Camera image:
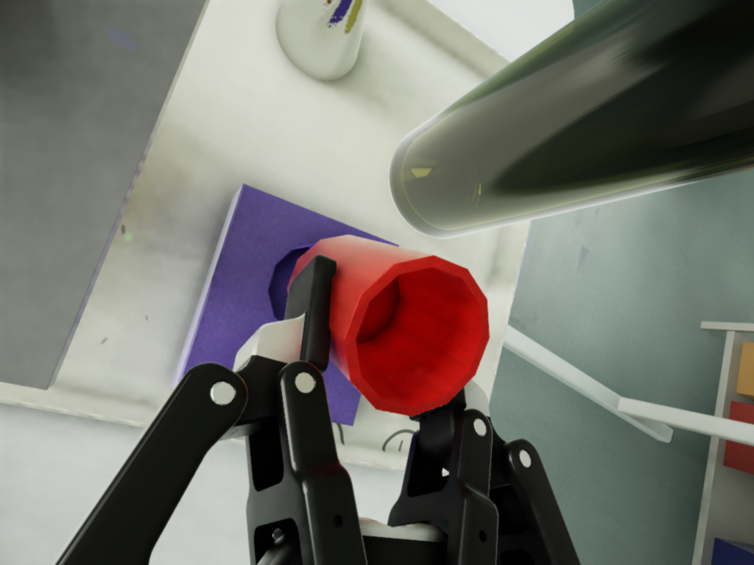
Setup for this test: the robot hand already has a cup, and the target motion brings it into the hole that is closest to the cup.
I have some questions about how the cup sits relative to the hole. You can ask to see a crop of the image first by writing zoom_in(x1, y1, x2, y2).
zoom_in(190, 70, 490, 370)
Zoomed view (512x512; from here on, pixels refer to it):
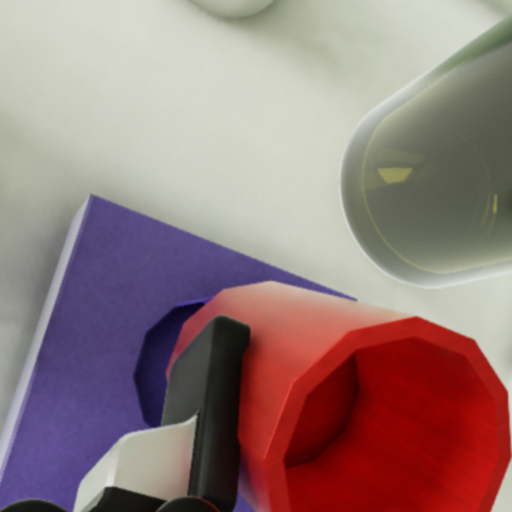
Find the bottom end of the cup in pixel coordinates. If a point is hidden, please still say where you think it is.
(260,375)
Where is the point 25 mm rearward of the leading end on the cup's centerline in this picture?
(300,399)
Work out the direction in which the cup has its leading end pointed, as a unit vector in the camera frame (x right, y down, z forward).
[-0.40, -0.18, 0.90]
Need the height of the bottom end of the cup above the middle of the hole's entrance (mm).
30.9
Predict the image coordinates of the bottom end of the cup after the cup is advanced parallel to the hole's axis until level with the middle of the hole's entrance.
(218,377)
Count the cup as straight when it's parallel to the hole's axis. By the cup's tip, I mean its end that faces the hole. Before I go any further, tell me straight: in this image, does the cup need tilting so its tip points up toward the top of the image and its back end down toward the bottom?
No
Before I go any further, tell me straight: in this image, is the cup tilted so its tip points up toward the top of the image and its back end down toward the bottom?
Yes
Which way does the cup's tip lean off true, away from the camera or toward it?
Away
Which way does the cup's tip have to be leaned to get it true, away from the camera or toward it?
Toward
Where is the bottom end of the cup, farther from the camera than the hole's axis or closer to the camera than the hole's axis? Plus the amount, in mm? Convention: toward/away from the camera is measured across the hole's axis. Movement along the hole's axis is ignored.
0.2 mm farther
